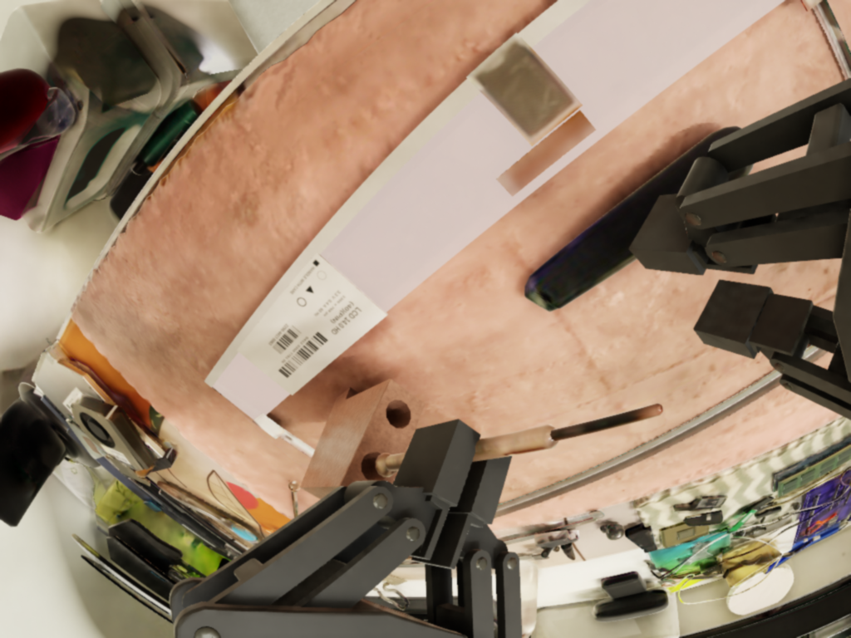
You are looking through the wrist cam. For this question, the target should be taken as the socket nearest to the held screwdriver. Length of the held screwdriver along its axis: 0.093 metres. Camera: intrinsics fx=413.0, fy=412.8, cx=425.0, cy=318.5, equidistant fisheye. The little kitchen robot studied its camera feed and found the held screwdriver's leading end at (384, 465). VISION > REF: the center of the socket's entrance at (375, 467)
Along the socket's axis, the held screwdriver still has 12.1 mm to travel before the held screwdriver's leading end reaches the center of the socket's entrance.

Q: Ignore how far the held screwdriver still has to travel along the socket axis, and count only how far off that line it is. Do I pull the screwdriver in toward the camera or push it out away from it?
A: Push it out away from the camera, 3.1 mm.

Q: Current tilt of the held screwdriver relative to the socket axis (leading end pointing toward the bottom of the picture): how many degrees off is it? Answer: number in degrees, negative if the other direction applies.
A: -1

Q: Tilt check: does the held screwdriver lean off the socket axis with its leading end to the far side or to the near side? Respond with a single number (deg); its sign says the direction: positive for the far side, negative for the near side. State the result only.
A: 0
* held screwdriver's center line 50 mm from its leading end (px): (491, 450)
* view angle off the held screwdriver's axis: 30 degrees
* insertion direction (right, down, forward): [-0.58, 0.36, 0.73]
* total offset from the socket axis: 3.1 mm
